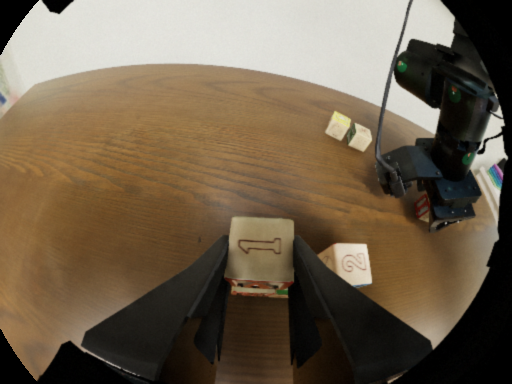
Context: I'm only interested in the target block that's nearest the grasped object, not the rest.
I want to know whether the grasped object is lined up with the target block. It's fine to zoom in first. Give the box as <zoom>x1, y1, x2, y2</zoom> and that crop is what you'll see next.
<zoom>190, 210, 290, 310</zoom>
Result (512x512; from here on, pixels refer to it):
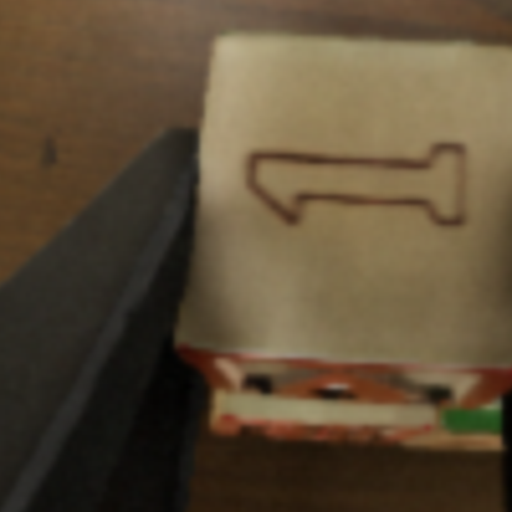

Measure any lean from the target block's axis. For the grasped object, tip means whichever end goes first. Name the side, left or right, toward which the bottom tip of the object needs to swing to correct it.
left

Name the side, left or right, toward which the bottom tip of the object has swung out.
right
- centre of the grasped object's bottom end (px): [358, 272]
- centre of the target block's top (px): [335, 321]
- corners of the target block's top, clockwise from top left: [239, 209], [436, 226], [434, 430], [223, 419]
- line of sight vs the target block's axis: 13.9 deg
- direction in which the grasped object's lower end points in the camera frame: [0.00, 0.55, 0.83]

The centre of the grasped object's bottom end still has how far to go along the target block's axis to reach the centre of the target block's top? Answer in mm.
Hard to tell when looking along the axis: about 19 to 34 mm. A side view would help.
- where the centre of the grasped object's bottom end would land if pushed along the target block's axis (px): [318, 320]
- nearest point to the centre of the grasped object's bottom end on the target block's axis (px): [379, 273]
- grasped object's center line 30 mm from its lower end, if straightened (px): [422, 194]
